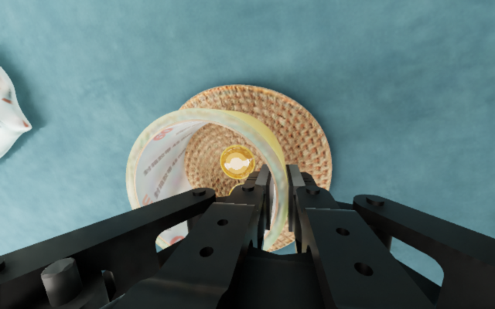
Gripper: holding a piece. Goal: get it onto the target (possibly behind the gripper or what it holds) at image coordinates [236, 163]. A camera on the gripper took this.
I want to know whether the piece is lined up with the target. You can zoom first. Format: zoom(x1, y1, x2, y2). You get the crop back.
zoom(140, 100, 310, 270)
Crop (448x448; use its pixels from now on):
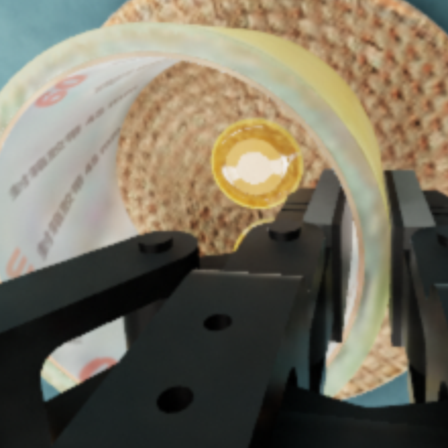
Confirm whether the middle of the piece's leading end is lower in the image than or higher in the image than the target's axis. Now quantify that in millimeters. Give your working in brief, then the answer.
Leading end at [233, 177], target at [253, 167]
Gap along the axis ≈ 6.1 mm
Pushed straight on, it lands at [238, 172]
Its miss has a component of 5.7 px toward the bottom of the picture
Scale that way ≈ 3.01 px/mm
Offset = 5.7 / 3.01 = 1.9 mm
=> lower, 1.9 mm
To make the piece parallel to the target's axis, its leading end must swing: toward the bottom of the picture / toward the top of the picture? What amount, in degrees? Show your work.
Leading end at [233, 177]
30 mm back along its center line: [200, 213]
If it were straight, that would be at [200, 213]
The difference has a component of 0.4 px toward the top of the picture
At about 3.83 px/mm, that's 0.4 / 3.83 = 0.1 mm
Its rear end leans asin(0.1 / 30) = 0° that way
=> 0°
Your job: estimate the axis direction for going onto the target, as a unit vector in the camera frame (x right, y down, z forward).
[0.17, -0.22, 0.96]
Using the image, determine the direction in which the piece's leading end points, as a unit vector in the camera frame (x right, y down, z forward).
[0.17, -0.22, 0.96]
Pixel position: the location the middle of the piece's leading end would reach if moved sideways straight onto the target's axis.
[249, 172]
